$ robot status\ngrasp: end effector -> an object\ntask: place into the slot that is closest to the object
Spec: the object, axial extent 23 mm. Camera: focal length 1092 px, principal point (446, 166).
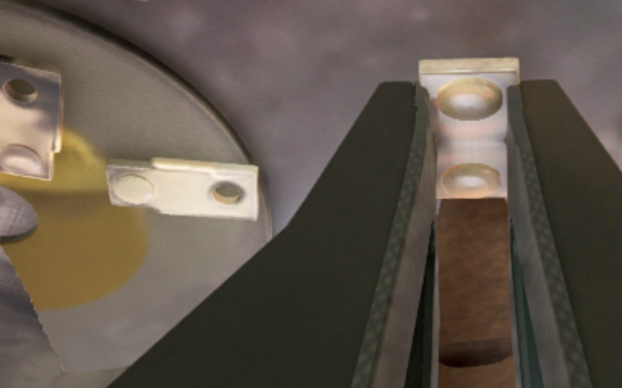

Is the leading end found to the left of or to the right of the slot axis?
Right
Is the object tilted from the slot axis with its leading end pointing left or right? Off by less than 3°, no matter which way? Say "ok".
Left
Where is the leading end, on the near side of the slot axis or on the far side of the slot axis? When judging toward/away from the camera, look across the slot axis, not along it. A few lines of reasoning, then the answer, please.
Leading end at (472, 196), slot at (475, 353)
Gap along the axis ≈ 24.9 mm
Pushed straight in, it lands at (504, 325)
Its miss has a component of 19.4 px to the far side
Scale that way ≈ 6.32 px/mm
Offset = 19.4 / 6.32 = 3.1 mm
Final answer: Far side
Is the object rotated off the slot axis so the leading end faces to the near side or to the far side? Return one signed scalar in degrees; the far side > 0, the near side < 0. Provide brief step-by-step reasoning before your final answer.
If it were straight, the object would be seen about 44° from end-on
It's seen about 32° from end-on
Its rear end leans 44 - 32 = 12° to the near side, so its leading end points to the far side
Final answer: +12
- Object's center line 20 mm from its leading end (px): (469, 90)
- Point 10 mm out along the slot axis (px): (461, 306)
